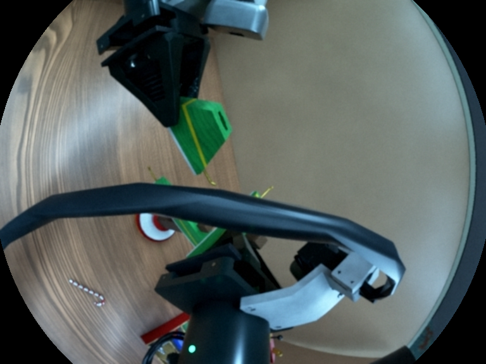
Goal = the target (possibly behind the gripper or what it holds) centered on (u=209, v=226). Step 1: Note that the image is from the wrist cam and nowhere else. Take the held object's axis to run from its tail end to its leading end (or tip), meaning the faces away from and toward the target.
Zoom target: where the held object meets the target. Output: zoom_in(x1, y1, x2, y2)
zoom_in(150, 190, 290, 330)
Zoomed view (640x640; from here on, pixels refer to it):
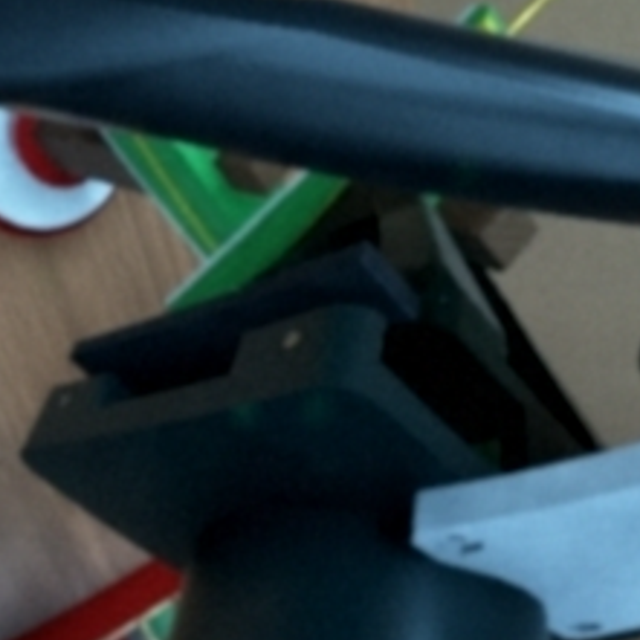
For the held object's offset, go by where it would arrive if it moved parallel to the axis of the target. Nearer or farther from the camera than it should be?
farther
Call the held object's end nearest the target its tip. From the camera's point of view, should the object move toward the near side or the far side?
Toward the near side.
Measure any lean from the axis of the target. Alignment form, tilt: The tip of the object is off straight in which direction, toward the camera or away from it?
The tip is off straight by 17.1° away from the camera.
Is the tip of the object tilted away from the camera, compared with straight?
Yes
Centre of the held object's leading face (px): (356, 178)
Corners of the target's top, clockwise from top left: (274, 139), (294, 169), (271, 197), (250, 167)
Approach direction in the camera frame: [-0.78, 0.10, 0.62]
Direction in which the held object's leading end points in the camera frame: [-0.55, 0.06, 0.84]
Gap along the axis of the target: 34.5 mm
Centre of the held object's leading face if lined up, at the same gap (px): (350, 178)
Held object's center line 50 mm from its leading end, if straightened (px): (502, 193)
